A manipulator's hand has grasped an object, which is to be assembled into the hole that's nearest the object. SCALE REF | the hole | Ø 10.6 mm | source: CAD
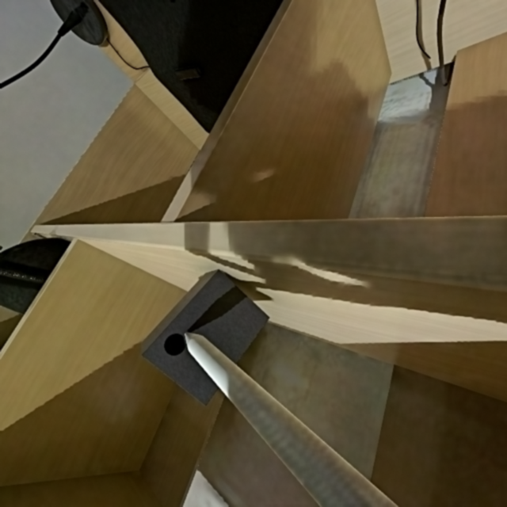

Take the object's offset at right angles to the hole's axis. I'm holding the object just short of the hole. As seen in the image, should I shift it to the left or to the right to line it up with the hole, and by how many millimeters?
To the left, 5.0 mm
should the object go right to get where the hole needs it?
no
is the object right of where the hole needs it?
yes
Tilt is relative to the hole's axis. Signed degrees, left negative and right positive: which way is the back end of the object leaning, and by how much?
+8°
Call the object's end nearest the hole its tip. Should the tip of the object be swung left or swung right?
It should be swung right.
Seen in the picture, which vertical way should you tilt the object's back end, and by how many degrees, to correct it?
Up, 9°
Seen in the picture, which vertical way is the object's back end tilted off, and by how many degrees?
Down, 9°
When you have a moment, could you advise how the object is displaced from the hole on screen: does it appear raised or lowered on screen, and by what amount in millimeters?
Raised, 5.2 mm
